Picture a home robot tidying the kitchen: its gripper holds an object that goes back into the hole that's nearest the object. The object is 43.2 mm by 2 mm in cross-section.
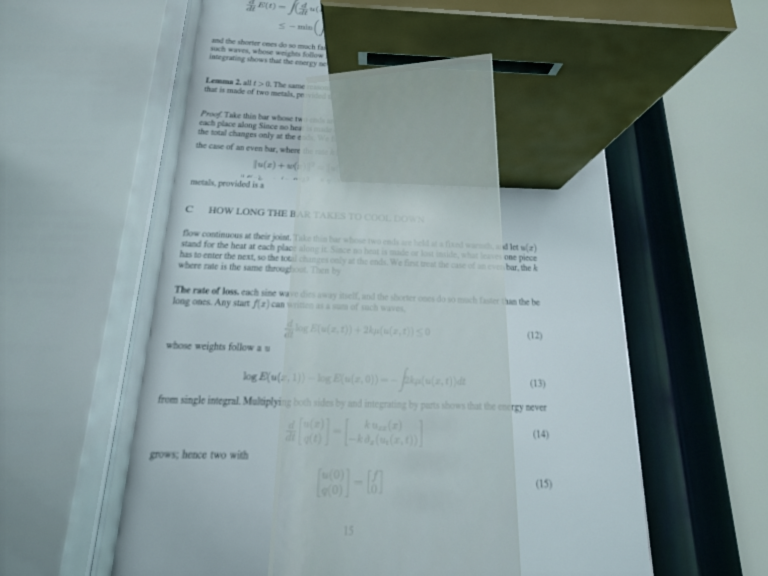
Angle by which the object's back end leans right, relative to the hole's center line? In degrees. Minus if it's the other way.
0
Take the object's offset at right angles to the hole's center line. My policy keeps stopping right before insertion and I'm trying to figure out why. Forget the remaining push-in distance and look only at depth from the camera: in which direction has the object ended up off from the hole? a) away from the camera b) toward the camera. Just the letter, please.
b
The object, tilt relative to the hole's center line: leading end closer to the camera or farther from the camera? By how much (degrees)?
Farther, 1°
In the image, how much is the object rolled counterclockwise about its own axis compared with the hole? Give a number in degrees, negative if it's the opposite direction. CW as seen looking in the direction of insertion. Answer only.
13
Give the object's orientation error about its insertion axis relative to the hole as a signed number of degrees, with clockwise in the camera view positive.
-13°
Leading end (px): (395, 69)
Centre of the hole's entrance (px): (460, 64)
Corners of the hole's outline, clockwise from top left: (367, 52), (554, 63), (547, 74), (366, 64)
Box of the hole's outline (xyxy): [366, 52, 554, 74]
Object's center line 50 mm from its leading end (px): (392, 277)
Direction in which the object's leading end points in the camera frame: [0.02, -0.98, 0.22]
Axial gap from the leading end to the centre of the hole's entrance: 3.3 mm
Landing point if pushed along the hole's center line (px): (395, 57)
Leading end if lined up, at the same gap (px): (460, 75)
